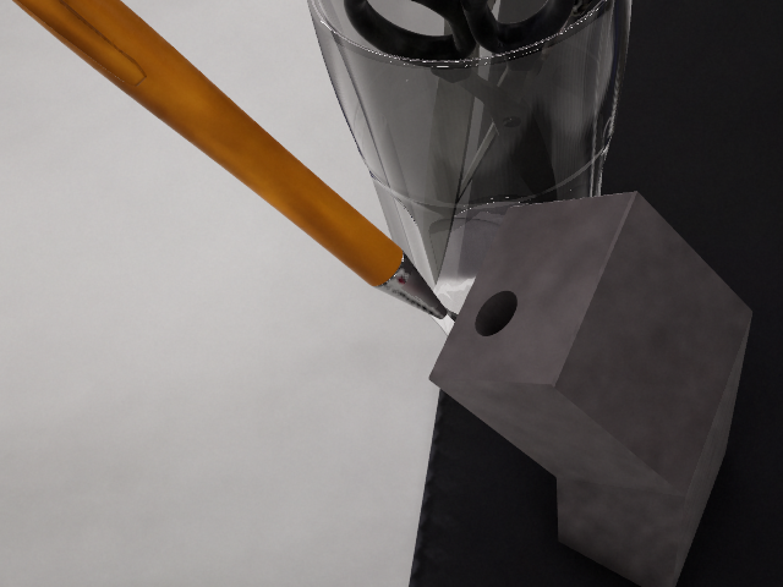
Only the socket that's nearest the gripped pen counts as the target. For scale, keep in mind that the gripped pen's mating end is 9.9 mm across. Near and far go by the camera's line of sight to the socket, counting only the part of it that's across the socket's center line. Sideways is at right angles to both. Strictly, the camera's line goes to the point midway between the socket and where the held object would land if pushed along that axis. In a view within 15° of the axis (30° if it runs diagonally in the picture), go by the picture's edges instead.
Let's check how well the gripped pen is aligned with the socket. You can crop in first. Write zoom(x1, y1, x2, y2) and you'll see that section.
zoom(310, 220, 540, 450)
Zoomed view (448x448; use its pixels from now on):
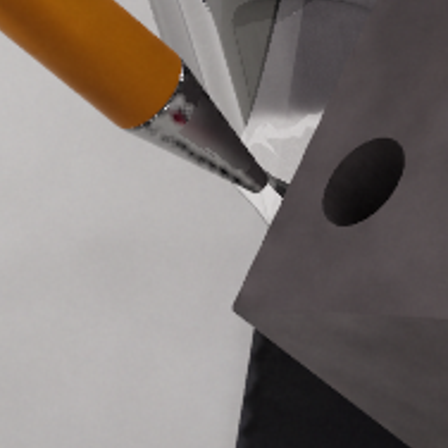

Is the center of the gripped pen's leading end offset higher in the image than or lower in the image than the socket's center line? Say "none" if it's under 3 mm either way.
Lower

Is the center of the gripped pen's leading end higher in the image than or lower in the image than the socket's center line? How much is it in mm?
Lower, 7 mm

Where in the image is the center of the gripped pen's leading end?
[261, 185]

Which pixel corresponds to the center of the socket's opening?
[363, 181]

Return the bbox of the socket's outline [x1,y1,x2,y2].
[322, 137, 404, 226]

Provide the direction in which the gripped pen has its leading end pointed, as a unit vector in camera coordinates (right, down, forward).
[0.67, 0.55, 0.49]

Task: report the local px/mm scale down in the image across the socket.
8.9

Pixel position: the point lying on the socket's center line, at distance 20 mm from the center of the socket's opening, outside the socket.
[246, 82]

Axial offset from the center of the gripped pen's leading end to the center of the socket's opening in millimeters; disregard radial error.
12 mm

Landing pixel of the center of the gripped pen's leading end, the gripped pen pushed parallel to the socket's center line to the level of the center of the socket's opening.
[330, 241]
